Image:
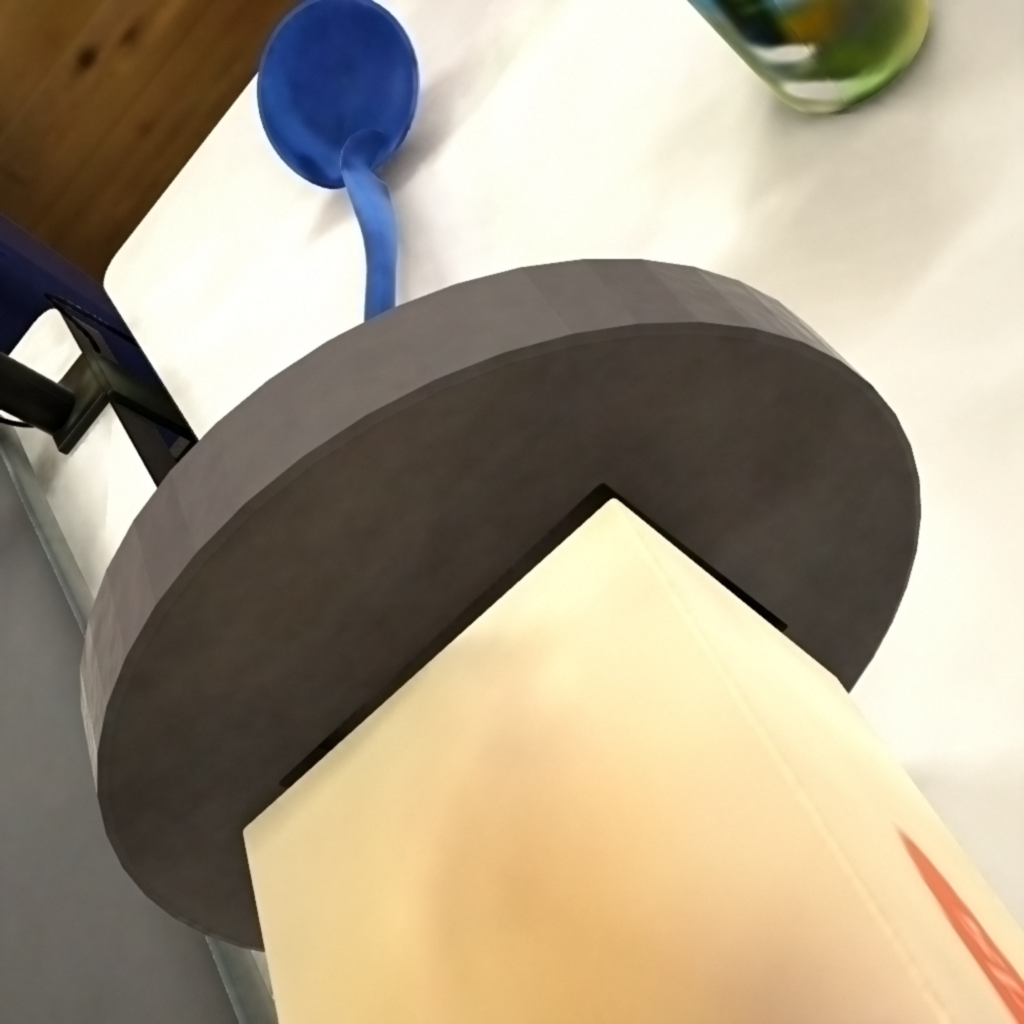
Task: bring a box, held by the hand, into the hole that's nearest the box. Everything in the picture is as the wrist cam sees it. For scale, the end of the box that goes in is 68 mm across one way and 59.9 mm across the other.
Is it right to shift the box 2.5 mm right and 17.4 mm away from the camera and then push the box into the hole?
Not yet. Tilt the box's tail end 3° right and 4° away from the camera, pivoting on its leading end. Then make that move, and guide it straight in.

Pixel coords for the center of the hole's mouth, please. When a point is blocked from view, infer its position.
(550, 700)

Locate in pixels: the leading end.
(556, 747)

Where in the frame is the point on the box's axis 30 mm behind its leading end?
(639, 925)

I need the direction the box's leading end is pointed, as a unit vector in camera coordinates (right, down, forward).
[-0.32, -0.60, 0.74]

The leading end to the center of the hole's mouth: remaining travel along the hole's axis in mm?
19.5 mm

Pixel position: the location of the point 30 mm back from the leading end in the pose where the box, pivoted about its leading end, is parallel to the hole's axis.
(652, 927)

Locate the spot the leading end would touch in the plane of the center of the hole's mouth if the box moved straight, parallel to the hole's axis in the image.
(505, 651)

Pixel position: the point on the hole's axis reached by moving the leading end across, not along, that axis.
(601, 793)
